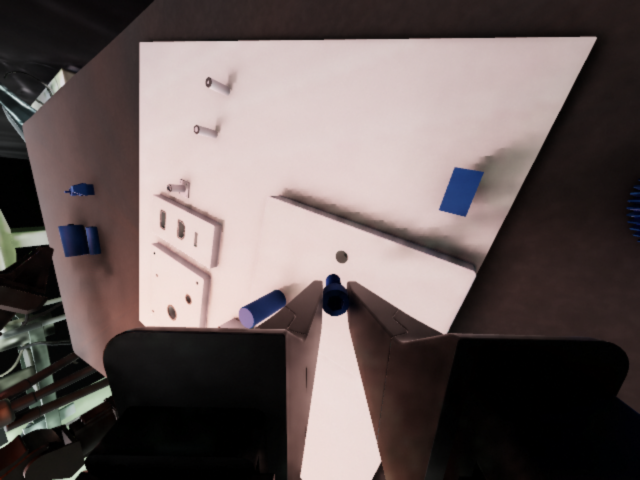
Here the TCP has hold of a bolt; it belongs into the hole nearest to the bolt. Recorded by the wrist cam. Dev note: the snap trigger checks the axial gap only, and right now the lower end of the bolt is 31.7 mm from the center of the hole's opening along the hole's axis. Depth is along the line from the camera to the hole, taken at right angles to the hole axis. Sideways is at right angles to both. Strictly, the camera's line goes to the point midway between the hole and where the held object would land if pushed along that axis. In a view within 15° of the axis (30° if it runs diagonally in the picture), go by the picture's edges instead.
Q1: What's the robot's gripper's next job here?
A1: Tilt the bolt's rear end 16° toward the top of the picture and 23° away from the viewer, pivoting on its leading end. Move the bolt 10 mm toward the top of the picture and 4 mm away from the viewer. Then push it straight in.
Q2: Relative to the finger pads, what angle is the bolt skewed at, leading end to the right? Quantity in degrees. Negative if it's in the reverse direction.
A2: 1
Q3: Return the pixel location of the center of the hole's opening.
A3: (341, 257)
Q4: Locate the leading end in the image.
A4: (333, 280)
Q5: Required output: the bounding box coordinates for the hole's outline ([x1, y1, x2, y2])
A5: [335, 250, 347, 263]
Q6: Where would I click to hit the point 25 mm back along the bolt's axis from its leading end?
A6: (335, 299)
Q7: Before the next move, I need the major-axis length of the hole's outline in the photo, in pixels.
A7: 13 px
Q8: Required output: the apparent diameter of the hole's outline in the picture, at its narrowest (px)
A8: 11 px
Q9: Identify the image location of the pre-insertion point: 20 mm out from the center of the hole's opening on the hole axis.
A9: (328, 264)
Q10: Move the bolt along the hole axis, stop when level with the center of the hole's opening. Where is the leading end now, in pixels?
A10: (353, 266)
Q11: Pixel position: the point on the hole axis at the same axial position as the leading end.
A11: (319, 269)
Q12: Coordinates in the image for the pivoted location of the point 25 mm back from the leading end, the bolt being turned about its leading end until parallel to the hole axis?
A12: (309, 296)
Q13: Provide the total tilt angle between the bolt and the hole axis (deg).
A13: 28°
